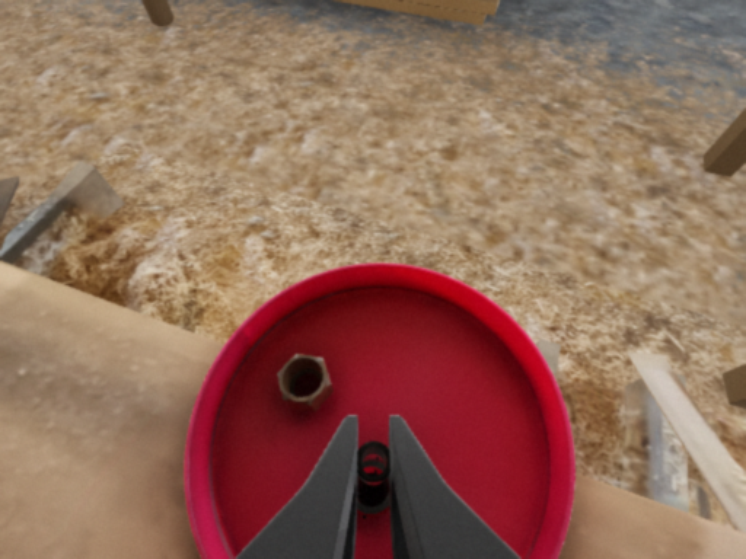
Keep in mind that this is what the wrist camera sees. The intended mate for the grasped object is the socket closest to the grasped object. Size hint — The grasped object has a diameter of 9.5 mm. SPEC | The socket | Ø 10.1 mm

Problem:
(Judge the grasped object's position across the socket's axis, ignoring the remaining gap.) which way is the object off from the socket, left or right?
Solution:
right
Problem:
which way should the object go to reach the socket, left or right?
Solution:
left
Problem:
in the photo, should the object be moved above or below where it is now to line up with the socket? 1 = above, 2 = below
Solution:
2
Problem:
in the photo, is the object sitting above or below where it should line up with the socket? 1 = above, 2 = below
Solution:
1
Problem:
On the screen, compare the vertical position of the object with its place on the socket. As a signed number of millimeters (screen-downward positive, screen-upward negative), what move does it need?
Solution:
+5 mm
